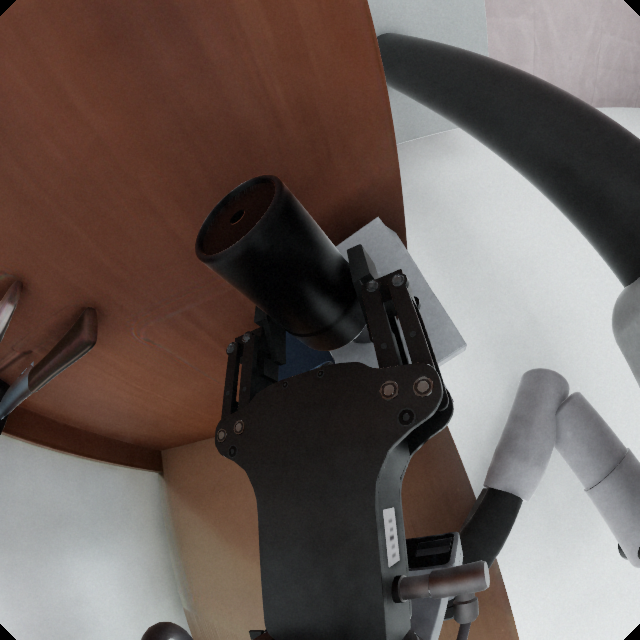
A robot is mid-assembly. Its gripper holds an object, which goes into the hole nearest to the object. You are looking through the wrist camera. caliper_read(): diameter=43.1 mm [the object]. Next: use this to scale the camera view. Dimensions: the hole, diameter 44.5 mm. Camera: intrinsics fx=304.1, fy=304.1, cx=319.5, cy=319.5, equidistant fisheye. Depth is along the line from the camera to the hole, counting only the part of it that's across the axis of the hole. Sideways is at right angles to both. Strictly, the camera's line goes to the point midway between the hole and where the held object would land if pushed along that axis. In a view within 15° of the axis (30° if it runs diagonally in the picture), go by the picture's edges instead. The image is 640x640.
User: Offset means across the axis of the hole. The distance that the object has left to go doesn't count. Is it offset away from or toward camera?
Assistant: Away

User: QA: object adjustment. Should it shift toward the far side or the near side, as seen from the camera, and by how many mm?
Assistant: Near side, 2 mm

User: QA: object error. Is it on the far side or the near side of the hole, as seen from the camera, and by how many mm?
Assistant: Far side, 2 mm

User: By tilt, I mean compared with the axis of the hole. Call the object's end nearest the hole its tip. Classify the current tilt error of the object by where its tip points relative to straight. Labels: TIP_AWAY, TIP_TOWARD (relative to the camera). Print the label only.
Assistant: TIP_TOWARD

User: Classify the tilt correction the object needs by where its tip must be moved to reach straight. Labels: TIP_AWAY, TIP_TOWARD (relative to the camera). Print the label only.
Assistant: TIP_AWAY

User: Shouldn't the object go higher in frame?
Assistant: Yes

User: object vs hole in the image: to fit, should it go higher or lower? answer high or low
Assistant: high

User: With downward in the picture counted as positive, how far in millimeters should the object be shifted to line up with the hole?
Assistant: -12 mm

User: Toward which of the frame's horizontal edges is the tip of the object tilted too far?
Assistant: Toward the bottom edge
